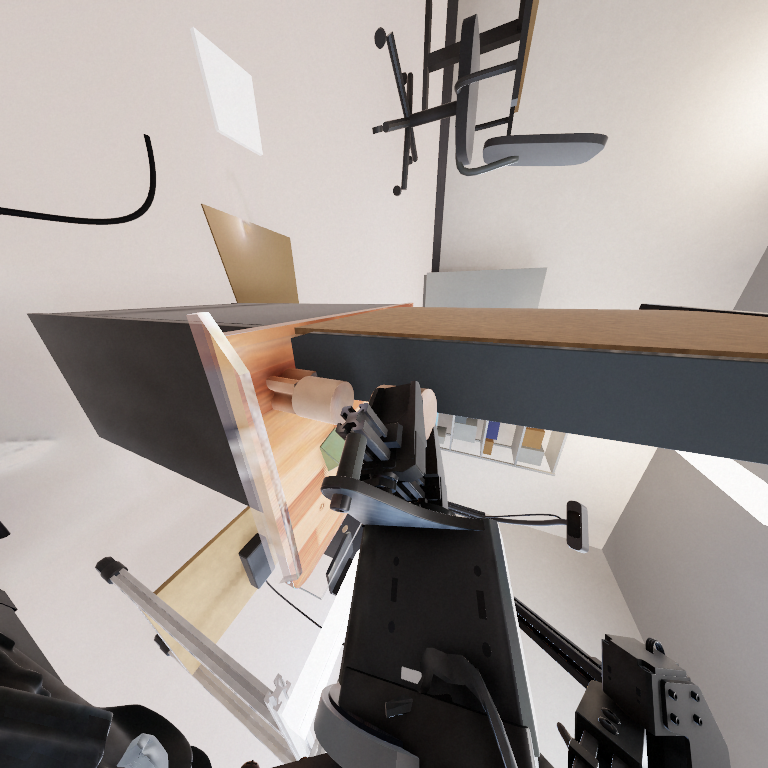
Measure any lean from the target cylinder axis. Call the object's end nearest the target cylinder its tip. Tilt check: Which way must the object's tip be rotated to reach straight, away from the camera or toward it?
The tip must be rotated 15° toward the camera.

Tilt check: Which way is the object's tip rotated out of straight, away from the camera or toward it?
The tip is rotated 15° away from the camera.

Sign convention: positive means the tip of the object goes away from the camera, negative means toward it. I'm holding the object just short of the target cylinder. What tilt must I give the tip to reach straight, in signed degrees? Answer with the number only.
-15

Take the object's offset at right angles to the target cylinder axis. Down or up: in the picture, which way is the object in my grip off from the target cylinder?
up

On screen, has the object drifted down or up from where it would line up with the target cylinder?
Up

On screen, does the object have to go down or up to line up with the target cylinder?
Down
